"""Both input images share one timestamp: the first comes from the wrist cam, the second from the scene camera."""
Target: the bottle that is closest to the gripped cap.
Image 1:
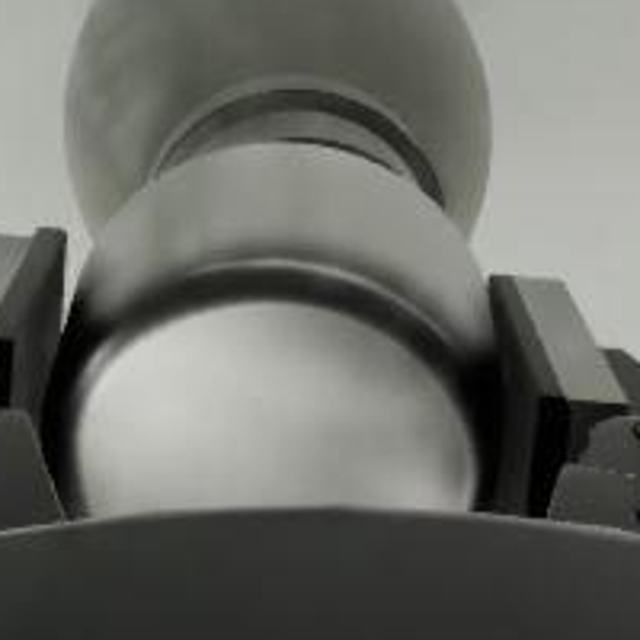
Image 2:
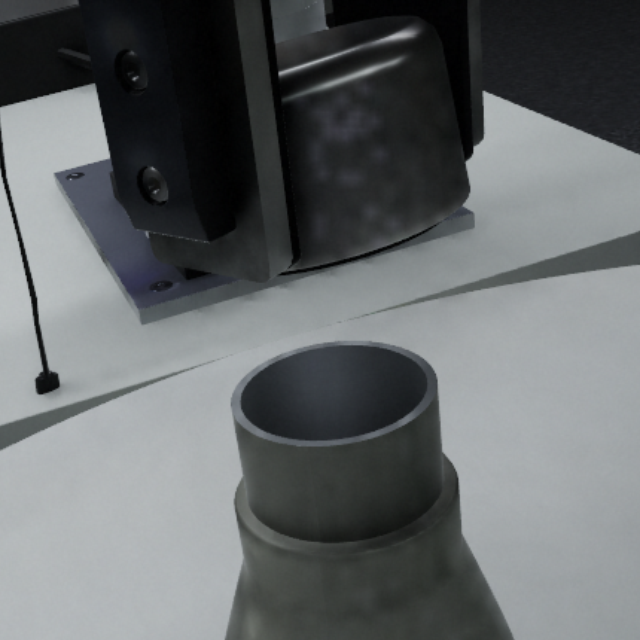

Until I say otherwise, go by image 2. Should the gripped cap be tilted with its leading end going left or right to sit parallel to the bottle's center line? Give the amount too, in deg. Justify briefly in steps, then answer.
Leading end at (335, 232)
20 mm back along its center line: (301, 96)
If it were straight, that would be at (320, 96)
The difference has a component of 18.3 px left
At about 7.35 px/mm, that's 18.3 / 7.35 = 2.5 mm
Its tail end leans asin(2.5 / 20) = 7° that way, so its leading end points right
Final answer: 7 degrees left

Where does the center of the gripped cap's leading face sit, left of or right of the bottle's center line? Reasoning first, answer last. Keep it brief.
Leading end at (335, 232), bottle at (332, 389)
Gap along the axis ≈ 25.5 mm
Pushed straight on, it lands at (352, 384)
Its miss has a component of 20.6 px right
Scale that way ≈ 6.49 px/mm
Offset = 20.6 / 6.49 = 3.2 mm
Final answer: Right

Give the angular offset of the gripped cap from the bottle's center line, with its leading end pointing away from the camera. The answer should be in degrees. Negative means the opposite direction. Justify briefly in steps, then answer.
If it were straight, the gripped cap would be seen about 68° from end-on
It's seen about 76° from end-on
Its tail end leans 76 - 68 = 8° away from the camera, so its leading end points towards the camera
Final answer: -8
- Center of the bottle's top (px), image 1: (300, 283)
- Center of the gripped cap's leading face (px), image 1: (282, 330)
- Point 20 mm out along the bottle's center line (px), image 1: (306, 336)
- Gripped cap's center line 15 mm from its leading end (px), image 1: (278, 408)
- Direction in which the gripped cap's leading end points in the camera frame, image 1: [-0.02, -0.39, 0.92]
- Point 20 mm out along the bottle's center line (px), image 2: (318, 272)
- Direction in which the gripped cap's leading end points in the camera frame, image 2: [0.29, 0.89, 0.36]
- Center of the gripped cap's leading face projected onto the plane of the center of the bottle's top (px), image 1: (277, 264)

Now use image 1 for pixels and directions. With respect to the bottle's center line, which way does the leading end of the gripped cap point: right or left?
Right

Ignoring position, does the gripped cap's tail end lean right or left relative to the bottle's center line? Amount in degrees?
3 degrees left
